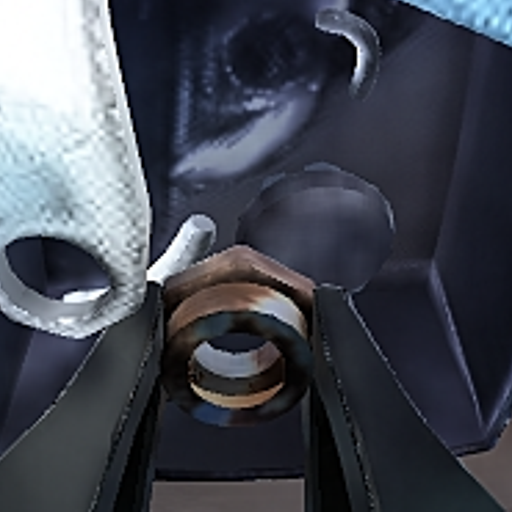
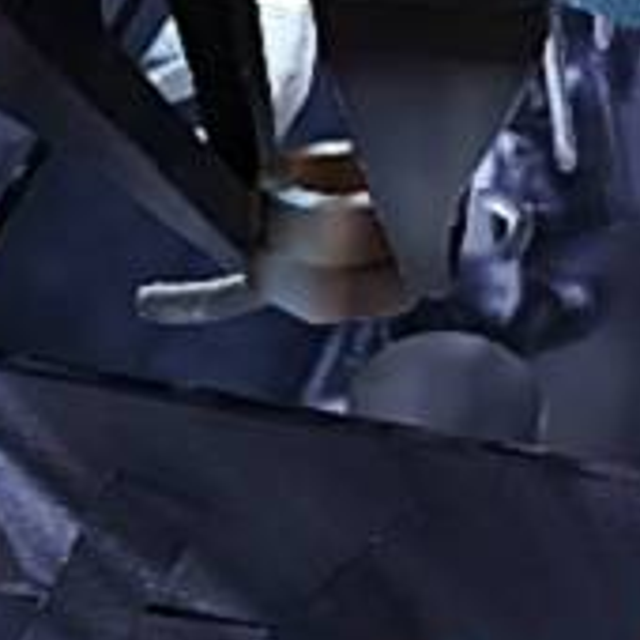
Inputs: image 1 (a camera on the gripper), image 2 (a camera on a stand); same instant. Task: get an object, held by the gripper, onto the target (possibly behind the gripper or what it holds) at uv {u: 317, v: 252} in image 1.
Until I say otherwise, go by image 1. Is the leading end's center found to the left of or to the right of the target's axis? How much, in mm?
15.5 mm left
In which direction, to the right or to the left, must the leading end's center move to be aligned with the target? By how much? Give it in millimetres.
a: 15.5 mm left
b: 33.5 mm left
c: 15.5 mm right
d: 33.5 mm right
c
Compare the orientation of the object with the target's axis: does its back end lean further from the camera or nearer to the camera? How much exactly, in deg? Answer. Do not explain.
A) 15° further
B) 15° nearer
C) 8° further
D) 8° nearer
B
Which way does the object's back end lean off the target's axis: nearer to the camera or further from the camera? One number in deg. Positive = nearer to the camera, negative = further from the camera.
15
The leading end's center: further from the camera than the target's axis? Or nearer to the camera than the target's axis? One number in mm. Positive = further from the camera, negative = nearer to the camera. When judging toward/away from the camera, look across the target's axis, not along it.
-5.0
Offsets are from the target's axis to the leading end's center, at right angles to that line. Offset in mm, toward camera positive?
5.0 mm
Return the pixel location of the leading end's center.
(237, 317)
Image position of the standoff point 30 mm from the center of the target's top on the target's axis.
(342, 369)
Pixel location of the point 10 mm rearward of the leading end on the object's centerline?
(236, 349)
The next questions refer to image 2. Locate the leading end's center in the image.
(341, 279)
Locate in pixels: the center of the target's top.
(445, 397)
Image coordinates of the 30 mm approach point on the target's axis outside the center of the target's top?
(448, 251)
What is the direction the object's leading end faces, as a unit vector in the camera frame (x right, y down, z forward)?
[-0.02, 0.75, 0.66]
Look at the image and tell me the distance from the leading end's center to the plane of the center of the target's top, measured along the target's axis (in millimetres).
19.5
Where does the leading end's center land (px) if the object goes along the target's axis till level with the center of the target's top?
(349, 370)
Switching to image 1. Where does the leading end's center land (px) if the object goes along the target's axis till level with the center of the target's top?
(234, 244)
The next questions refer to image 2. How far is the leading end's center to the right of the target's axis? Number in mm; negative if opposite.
-15.1
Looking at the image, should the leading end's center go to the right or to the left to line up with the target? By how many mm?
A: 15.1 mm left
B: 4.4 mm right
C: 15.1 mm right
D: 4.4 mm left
C
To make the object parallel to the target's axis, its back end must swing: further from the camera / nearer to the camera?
Nearer
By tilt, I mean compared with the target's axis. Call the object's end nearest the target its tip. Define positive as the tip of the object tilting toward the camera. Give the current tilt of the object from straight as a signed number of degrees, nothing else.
15
